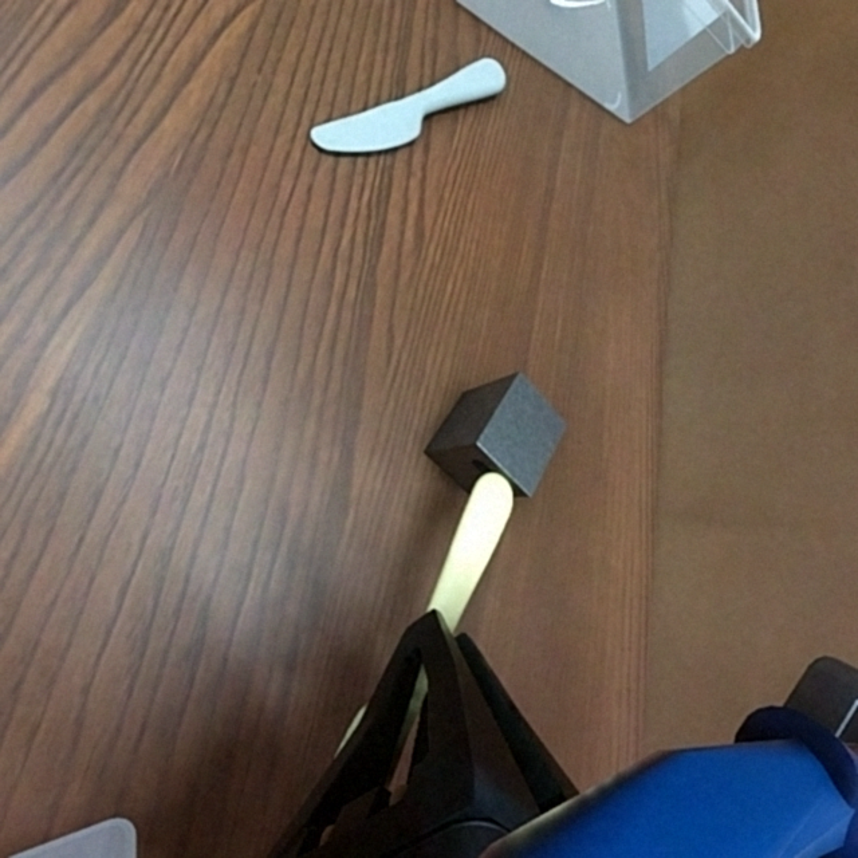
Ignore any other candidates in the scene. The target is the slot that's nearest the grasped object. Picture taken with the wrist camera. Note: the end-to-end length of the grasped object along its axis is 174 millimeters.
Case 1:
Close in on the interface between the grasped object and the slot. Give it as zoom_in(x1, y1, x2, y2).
zoom_in(350, 430, 600, 680)
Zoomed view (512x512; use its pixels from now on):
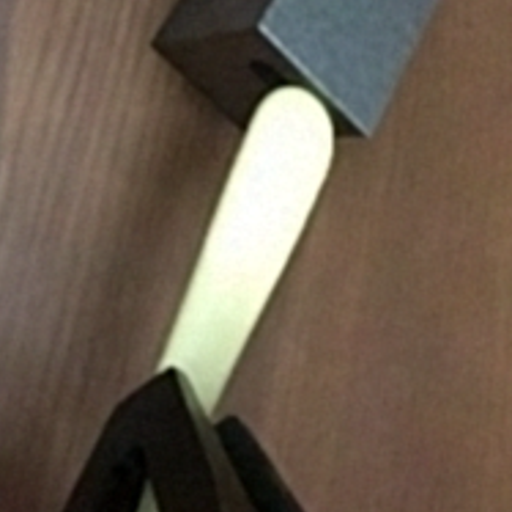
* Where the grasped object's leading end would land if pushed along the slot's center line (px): x=309, y=98
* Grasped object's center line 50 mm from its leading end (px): x=226, y=295
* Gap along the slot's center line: 0.2 mm
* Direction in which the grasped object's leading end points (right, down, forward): [0.43, -0.70, 0.57]
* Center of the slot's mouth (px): x=285, y=91
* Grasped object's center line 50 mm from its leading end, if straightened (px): x=204, y=293
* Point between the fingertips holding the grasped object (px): x=178, y=412

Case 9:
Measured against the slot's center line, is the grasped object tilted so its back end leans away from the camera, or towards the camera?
Towards

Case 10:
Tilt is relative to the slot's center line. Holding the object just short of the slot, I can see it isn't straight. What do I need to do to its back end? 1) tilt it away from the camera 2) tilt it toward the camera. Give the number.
1

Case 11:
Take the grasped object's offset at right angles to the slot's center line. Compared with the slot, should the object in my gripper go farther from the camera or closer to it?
It should go farther from the camera.

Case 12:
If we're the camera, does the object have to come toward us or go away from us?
away from us
